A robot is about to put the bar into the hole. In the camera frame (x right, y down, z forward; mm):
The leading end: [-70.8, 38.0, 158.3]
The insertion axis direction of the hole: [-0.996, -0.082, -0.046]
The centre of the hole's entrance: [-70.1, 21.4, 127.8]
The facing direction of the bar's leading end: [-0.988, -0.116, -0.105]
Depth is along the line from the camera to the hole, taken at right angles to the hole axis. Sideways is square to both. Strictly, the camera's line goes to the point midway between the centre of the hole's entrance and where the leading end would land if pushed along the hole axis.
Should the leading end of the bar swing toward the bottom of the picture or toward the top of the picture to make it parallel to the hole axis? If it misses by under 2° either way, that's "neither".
neither
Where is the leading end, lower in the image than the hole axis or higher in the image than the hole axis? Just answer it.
Lower
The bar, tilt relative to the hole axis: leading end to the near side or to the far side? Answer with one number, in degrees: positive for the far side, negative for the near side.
-3.8
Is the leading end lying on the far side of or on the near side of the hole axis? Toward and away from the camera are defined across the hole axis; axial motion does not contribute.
Far side
